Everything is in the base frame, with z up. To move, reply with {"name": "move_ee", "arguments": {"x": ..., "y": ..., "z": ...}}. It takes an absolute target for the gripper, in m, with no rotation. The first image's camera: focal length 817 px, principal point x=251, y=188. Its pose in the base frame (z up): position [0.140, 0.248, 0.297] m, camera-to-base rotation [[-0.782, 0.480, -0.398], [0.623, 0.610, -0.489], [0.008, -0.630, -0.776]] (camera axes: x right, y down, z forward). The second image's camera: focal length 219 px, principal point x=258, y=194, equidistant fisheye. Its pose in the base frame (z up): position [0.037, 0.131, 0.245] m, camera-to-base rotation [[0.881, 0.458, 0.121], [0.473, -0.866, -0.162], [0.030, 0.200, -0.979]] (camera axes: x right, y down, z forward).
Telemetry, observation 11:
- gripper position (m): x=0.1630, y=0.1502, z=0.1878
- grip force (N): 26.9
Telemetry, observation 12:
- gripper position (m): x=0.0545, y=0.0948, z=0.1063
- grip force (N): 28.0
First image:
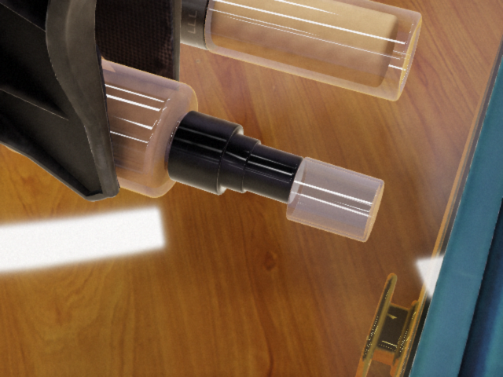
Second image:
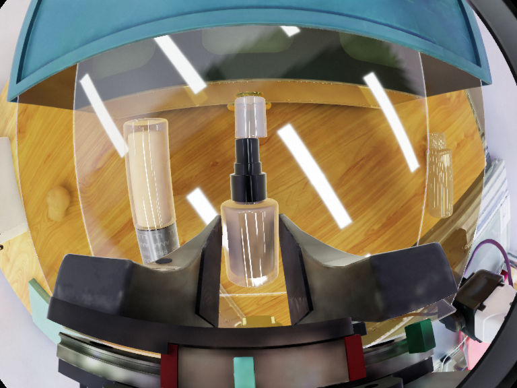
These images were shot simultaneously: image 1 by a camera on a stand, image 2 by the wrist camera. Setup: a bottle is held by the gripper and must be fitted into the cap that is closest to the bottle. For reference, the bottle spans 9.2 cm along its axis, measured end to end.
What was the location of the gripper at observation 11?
x=0.1630, y=0.1502, z=0.1878
